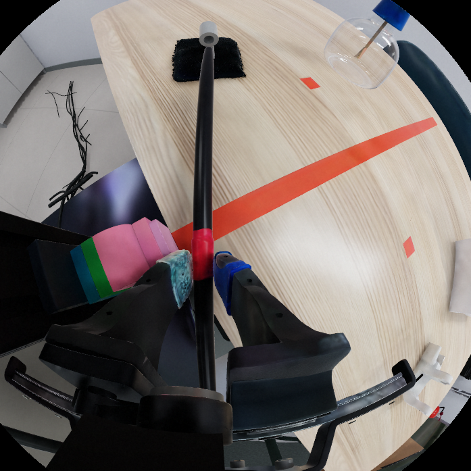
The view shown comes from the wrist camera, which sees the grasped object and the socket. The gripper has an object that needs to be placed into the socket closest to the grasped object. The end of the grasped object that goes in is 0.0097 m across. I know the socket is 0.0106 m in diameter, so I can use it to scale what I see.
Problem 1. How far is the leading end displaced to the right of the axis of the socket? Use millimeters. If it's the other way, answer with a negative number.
-1
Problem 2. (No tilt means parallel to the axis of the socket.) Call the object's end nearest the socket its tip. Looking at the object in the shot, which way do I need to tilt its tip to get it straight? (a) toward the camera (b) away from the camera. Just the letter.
b
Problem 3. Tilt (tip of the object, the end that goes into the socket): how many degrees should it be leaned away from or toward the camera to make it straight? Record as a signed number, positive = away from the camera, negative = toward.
4°
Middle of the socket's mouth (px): (208, 39)
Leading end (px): (208, 48)
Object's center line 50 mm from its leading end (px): (206, 79)
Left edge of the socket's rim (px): (203, 40)
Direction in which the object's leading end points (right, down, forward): [-0.01, -1.00, 0.04]
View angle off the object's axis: 33 deg
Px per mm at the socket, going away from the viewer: 0.8
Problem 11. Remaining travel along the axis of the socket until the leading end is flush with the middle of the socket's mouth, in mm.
Can't tell exactly at this size: roughly 9 to 34 mm. A closer look would settle it.
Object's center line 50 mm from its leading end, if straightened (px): (210, 76)
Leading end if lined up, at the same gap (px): (209, 48)
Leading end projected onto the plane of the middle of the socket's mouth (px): (208, 39)
